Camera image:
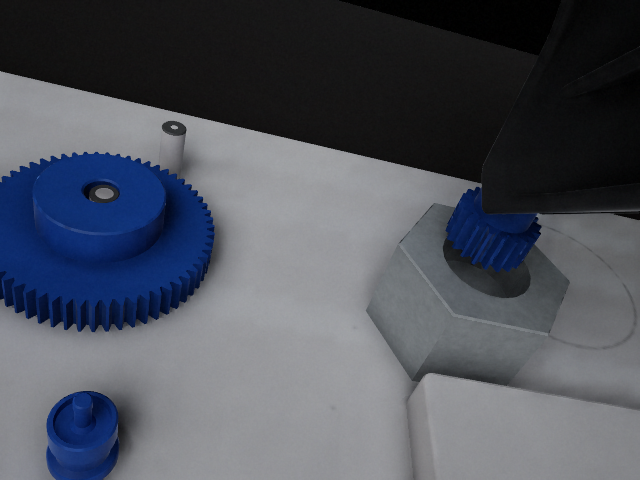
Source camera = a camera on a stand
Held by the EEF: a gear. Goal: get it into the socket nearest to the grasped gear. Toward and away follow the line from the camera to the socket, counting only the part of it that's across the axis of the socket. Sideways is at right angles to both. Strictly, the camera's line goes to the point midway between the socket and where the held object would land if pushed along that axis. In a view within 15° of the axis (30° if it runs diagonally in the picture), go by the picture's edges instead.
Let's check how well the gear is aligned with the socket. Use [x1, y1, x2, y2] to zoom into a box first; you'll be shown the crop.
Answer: [370, 190, 580, 400]
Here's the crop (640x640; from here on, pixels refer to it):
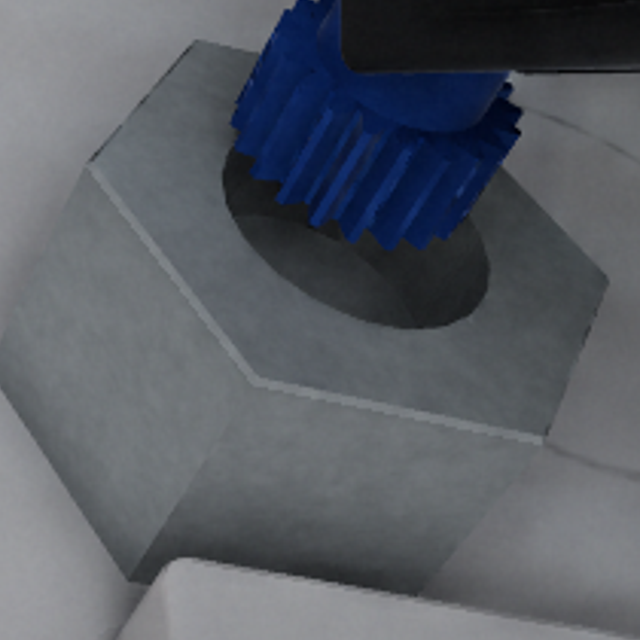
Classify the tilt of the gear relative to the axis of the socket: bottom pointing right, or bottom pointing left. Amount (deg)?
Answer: 1 degree right
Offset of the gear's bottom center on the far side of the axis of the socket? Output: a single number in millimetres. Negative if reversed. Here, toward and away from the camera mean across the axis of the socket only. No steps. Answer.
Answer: +1.1
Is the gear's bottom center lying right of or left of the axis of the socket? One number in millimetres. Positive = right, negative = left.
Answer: -3.4
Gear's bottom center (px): (347, 160)
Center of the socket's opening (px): (355, 220)
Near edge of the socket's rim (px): (309, 296)
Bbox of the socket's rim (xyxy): [221, 122, 489, 328]
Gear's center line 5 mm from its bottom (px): (371, 119)
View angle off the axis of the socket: 54 degrees
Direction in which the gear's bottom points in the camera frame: [-0.25, 0.72, 0.64]
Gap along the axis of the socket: 4.4 mm
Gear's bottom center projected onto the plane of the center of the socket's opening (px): (326, 194)
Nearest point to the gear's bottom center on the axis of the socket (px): (377, 186)
